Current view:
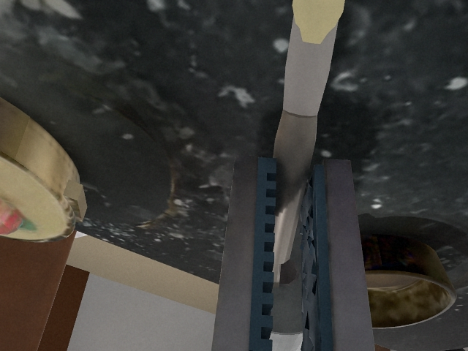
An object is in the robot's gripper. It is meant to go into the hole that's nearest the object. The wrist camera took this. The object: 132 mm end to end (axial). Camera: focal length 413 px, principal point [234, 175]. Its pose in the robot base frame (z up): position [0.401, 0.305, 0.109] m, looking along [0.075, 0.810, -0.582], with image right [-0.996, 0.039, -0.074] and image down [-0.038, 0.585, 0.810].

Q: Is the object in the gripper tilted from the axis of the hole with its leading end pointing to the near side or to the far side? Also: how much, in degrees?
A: 4° to the near side

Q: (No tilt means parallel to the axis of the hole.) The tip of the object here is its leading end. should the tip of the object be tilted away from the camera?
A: yes
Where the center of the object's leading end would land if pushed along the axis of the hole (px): [270, 288]

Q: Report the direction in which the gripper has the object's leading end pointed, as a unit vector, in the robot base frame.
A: [0.04, 1.00, 0.08]
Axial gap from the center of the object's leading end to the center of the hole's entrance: 4 mm
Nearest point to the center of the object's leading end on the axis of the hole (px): [283, 267]

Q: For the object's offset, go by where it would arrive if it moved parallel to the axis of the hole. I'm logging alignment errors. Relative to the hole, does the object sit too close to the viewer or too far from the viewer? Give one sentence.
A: It sits too close to the viewer.
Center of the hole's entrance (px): [282, 271]

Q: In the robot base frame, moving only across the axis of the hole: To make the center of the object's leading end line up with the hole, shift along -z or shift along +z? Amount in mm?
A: 7 mm -z

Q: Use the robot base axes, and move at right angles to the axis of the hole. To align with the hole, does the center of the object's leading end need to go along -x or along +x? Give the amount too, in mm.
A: 4 mm -x
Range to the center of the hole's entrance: 15.7 cm

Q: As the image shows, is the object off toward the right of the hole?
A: No

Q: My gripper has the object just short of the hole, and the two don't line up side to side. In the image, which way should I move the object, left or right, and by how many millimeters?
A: Right, 3 mm
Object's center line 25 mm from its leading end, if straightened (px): [278, 254]

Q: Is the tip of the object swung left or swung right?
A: It's swung right.
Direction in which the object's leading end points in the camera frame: [-0.01, 0.64, 0.76]
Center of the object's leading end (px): [270, 285]
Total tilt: 5°
